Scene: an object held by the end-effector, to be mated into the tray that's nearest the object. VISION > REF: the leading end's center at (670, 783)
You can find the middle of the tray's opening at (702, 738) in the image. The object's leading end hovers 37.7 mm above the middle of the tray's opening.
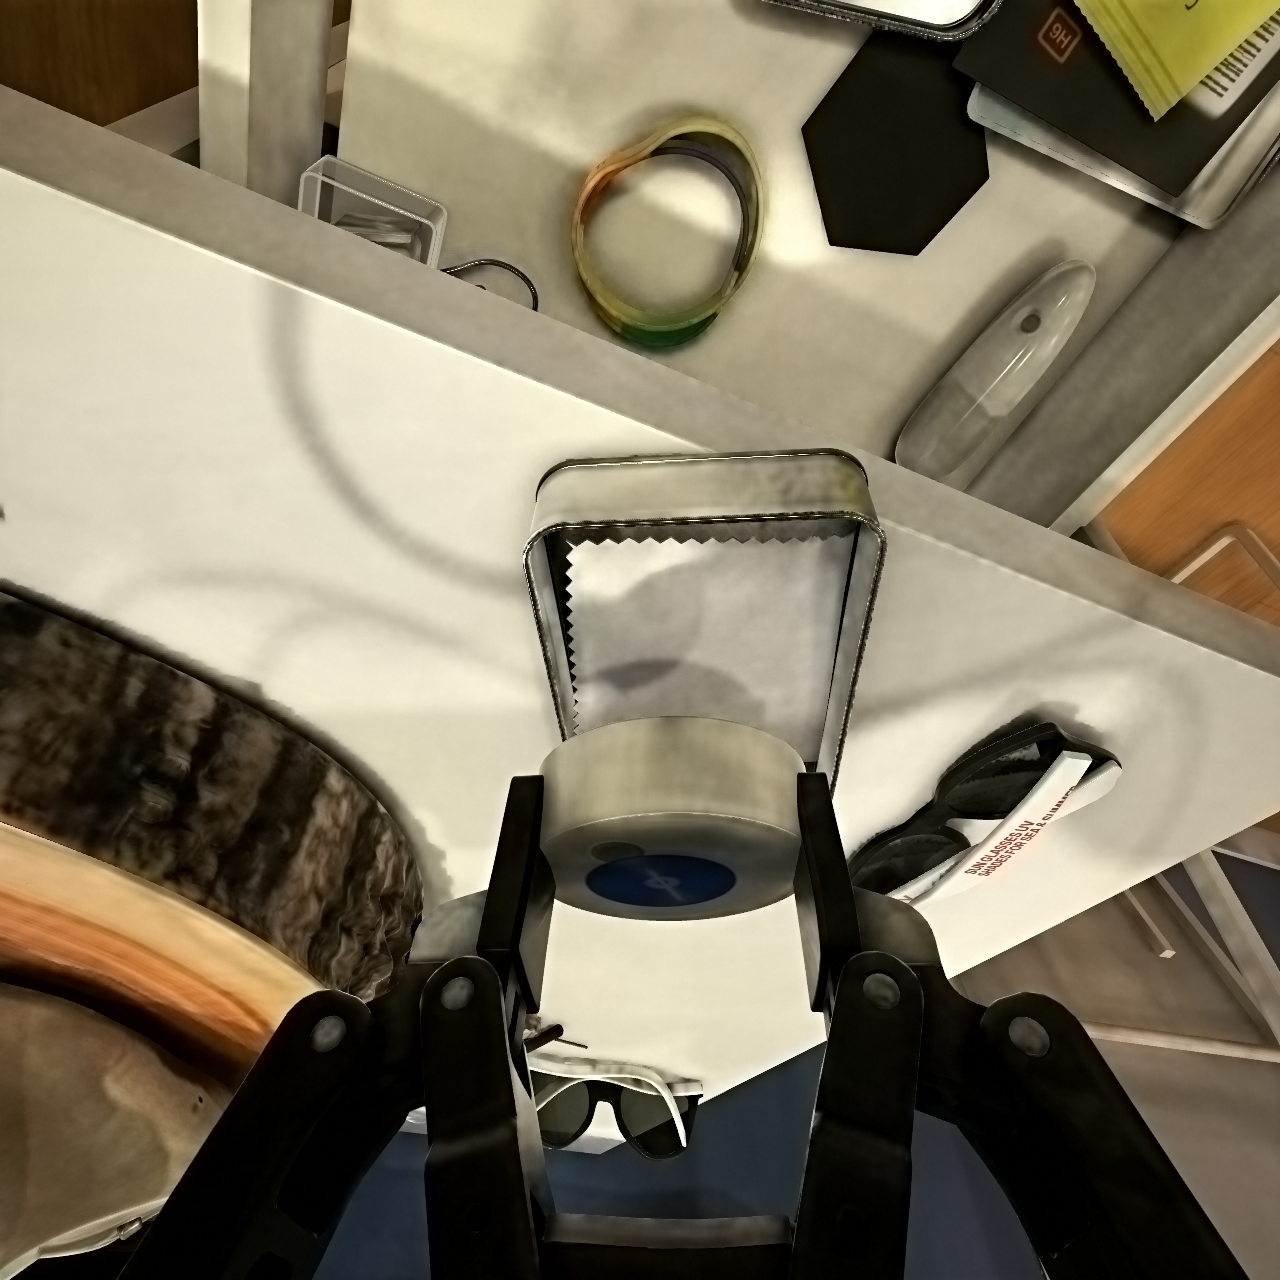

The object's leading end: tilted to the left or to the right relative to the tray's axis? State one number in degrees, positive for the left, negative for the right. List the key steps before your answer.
Leading end at (670, 783)
20 mm back along its center line: (673, 876)
If it were straight, that would be at (671, 871)
The difference has a component of 1.4 px to the right
At about 5.15 px/mm, that's 1.4 / 5.15 = 0.3 mm
Its tail end leans asin(0.3 / 20) = 1° that way, so its leading end points to the left
=> 1
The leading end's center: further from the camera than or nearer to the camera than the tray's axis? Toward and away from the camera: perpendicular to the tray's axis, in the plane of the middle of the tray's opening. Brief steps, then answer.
Leading end at (670, 783), tray at (702, 738)
Gap along the axis ≈ 37.7 mm
Pushed straight in, it lands at (670, 654)
Its miss has a component of 84.8 px nearer to the camera
Scale that way ≈ 2.44 px/mm
Offset = 84.8 / 2.44 = 34.8 mm
=> Nearer
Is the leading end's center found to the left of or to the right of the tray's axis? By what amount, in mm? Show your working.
Leading end at (670, 783), tray at (702, 738)
Gap along the axis ≈ 37.7 mm
Pushed straight in, it lands at (670, 654)
Its miss has a component of 30.2 px to the left
Scale that way ≈ 3.8 px/mm
Offset = 30.2 / 3.8 = 7.9 mm
=> Left, 7.9 mm
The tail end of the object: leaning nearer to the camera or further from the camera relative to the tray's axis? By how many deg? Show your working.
Leading end at (670, 783)
20 mm back along its center line: (673, 876)
If it were straight, that would be at (671, 871)
The difference has a component of 5.4 px further from the camera
At about 2.46 px/mm, that's 5.4 / 2.46 = 2.2 mm
Its tail end leans asin(2.2 / 20) = 6° that way, so its leading end points nearer to the camera
=> Further, 6°
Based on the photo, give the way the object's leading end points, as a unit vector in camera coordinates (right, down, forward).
[0.00, -0.79, 0.62]
